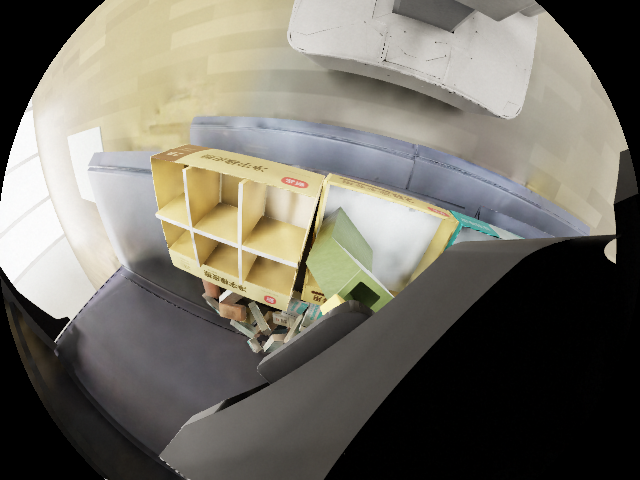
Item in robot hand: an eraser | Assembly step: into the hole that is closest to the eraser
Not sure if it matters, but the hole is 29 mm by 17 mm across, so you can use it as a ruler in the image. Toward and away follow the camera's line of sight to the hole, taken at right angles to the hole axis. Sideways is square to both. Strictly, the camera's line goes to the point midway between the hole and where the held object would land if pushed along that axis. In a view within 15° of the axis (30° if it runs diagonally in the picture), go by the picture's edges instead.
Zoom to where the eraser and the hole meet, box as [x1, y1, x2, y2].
[230, 220, 410, 400]
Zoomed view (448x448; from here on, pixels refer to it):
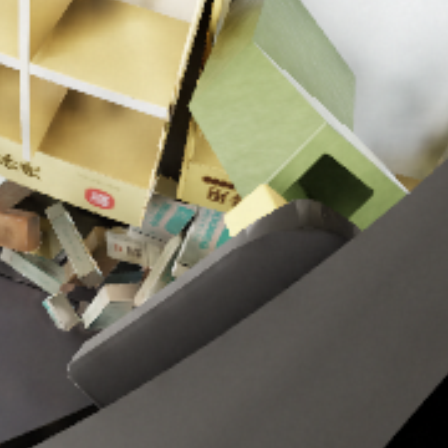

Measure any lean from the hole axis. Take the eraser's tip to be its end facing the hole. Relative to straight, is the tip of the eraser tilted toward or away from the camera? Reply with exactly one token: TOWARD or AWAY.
AWAY

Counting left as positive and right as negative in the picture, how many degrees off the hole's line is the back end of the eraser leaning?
3°

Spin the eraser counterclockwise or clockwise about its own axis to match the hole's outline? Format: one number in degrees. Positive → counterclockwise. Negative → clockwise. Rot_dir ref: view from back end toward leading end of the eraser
4

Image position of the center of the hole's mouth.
[330, 194]

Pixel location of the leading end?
[272, 222]

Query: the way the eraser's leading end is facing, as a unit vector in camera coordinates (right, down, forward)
[-0.25, -0.37, 0.89]

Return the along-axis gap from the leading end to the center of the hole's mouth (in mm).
3.2

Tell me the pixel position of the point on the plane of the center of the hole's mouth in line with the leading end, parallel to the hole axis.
[267, 214]
